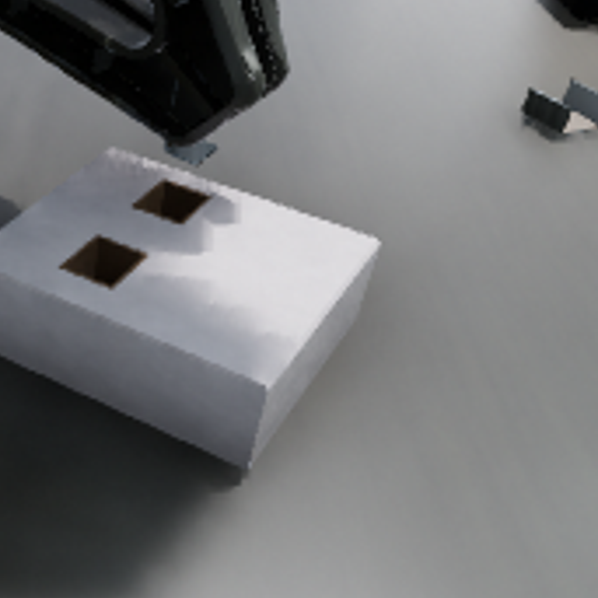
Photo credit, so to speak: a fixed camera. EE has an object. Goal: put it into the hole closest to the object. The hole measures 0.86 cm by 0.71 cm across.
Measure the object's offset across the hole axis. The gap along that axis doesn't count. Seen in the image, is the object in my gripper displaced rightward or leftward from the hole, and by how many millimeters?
Rightward, 1.3 mm
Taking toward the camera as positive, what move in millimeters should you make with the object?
3.1 mm
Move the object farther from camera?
No
